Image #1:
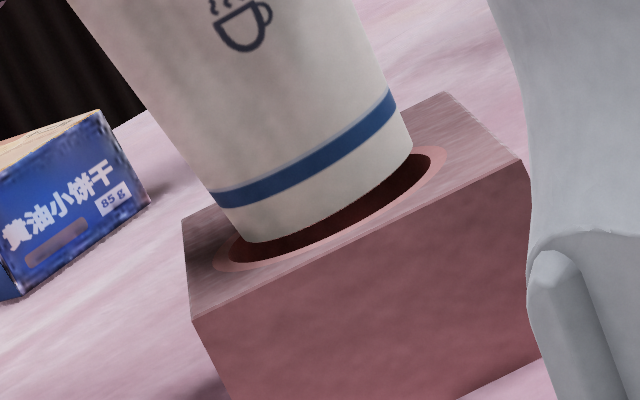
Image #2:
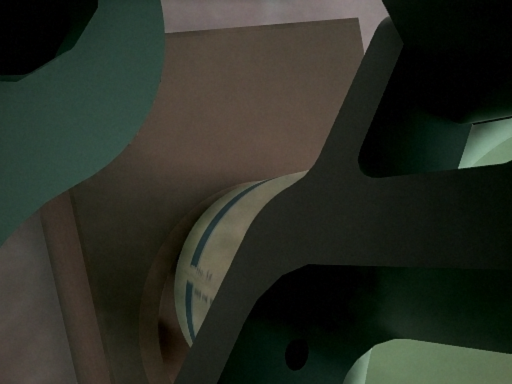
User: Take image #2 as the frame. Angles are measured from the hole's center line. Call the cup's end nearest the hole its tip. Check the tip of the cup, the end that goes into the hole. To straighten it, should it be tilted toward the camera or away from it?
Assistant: Toward the camera
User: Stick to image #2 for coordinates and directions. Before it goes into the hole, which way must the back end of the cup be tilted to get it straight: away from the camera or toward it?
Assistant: The back end must be tilted 3° away from the camera.
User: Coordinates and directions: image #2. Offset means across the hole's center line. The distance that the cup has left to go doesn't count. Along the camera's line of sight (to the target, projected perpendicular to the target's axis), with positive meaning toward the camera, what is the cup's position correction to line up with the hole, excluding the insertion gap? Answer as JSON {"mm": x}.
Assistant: {"mm": -2.7}
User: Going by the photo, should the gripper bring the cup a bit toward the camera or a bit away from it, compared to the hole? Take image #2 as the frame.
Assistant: A bit away from the camera, 2.7 mm.
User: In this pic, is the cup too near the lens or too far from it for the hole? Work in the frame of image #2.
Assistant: Too near
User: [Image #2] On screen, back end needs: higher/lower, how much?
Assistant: Higher, 3°
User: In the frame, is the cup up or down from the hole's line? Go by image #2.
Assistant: It's up from the line in the frame.
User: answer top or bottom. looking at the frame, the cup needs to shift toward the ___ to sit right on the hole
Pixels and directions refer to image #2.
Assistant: bottom
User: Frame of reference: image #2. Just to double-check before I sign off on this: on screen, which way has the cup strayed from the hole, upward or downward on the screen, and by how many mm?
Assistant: Upward, 7.7 mm
